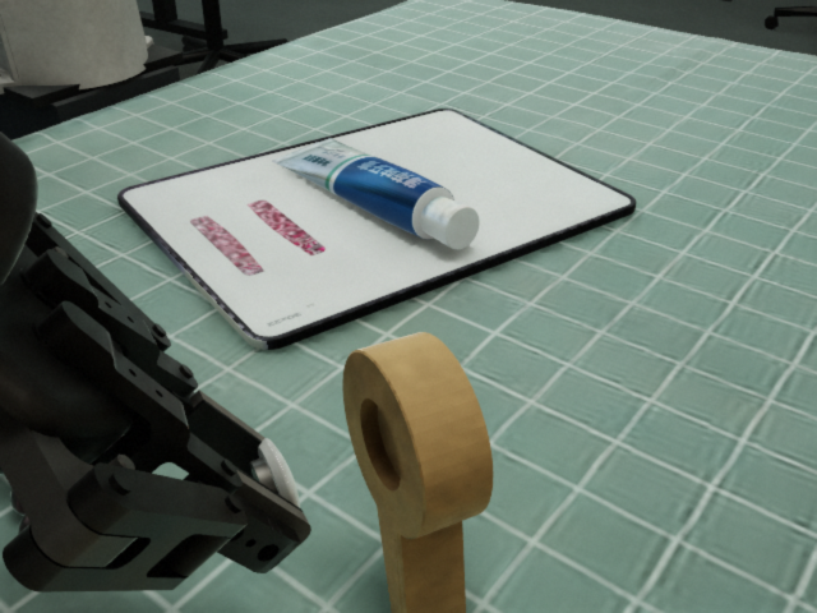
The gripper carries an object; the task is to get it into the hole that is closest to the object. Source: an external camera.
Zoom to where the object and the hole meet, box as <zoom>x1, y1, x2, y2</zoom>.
<zoom>210, 340, 410, 540</zoom>
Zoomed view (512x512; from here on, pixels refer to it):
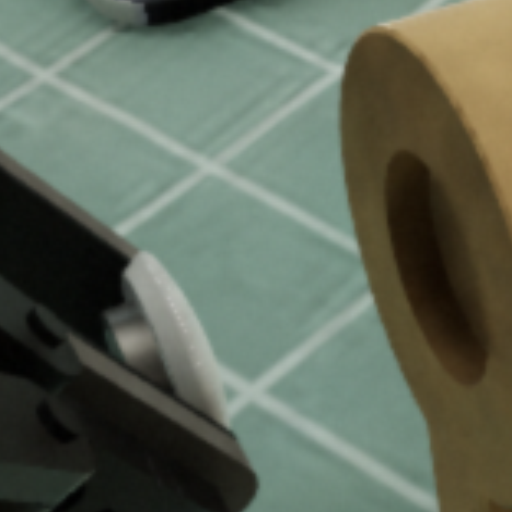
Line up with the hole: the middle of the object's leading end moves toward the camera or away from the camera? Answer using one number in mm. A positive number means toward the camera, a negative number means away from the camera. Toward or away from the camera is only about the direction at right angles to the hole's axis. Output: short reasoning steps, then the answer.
Leading end at [209, 351], hole at [434, 267]
Gap along the axis ≈ 30.1 mm
Pushed straight in, it lands at [429, 279]
Its miss has a component of 8.7 px away from the camera
Scale that way ≈ 2.33 px/mm
Offset = 8.7 / 2.33 = 3.7 mm
Answer: 3.7
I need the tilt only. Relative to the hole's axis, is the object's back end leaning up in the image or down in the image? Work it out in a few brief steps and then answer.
Leading end at [209, 351]
10 mm back along its center line: [134, 382]
If it were straight, that would be at [132, 376]
The difference has a component of 6.0 px down in the image
At about 8.15 px/mm, that's 6.0 / 8.15 = 0.7 mm
Its back end leans asin(0.7 / 10) = 4° that way, so its leading end points up in the image
Answer: Down
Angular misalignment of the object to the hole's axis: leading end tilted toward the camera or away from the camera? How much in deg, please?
Toward, 5°
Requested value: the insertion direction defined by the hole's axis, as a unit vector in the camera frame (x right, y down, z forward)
[0.90, -0.24, 0.38]
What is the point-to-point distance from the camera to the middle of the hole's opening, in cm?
28.6 cm
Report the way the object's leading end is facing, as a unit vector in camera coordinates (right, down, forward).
[0.89, -0.32, 0.31]
